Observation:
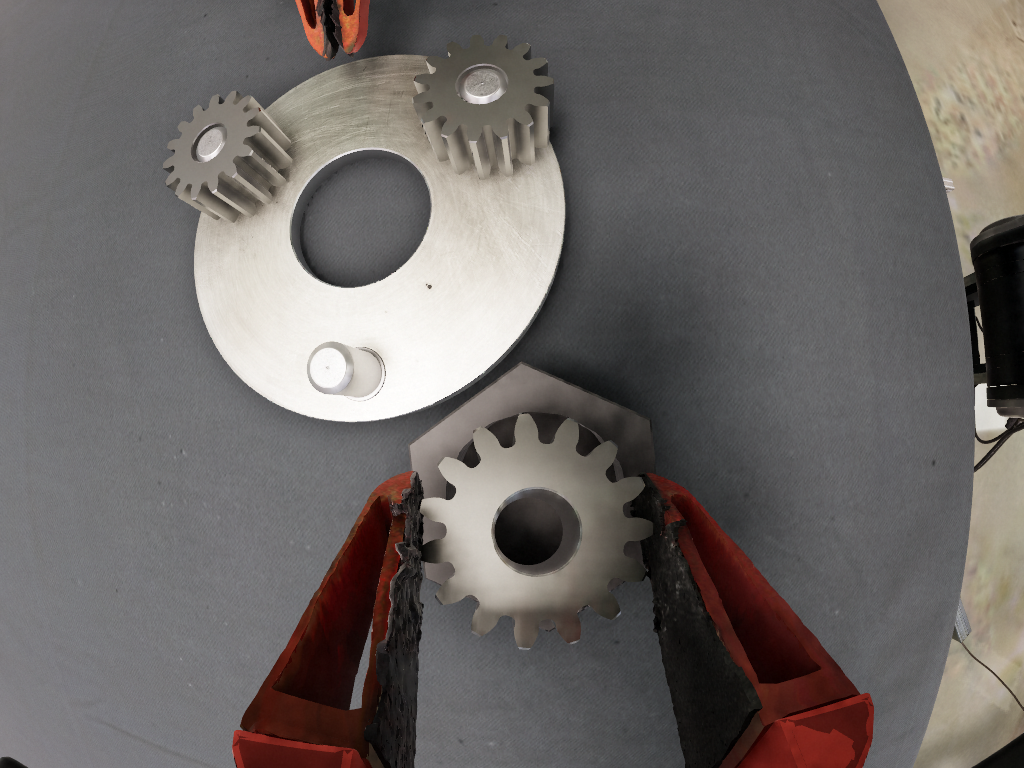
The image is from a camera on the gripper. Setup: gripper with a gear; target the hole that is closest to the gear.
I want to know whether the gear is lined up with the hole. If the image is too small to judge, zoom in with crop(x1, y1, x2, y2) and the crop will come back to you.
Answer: crop(320, 290, 720, 690)
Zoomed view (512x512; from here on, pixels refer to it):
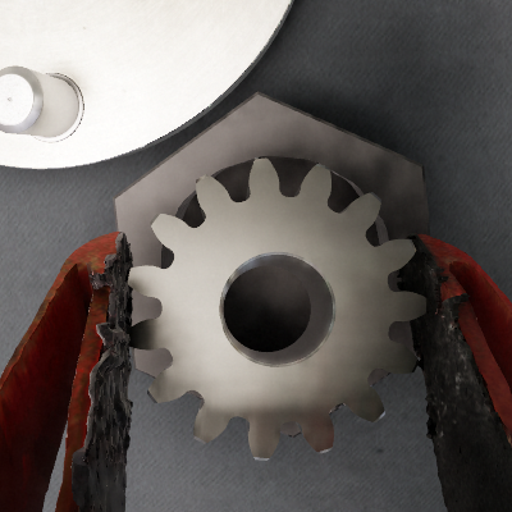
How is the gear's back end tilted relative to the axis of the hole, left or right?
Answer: Right
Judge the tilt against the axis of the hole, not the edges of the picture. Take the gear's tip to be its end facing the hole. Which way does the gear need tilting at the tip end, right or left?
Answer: Right
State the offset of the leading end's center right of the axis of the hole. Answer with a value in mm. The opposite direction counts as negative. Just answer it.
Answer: -1.6
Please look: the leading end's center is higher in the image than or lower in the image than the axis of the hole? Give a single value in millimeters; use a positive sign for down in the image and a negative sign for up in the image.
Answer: 4.5
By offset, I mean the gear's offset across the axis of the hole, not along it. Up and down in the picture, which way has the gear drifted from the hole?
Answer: Down
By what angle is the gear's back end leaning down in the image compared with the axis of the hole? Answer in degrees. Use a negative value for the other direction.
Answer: -13
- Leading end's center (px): (267, 309)
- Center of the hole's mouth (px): (276, 273)
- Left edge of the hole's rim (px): (159, 271)
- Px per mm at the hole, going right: 5.3
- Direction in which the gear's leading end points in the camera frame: [-0.03, 0.28, 0.96]
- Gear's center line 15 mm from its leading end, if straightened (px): (264, 332)
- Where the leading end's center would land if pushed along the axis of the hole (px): (268, 296)
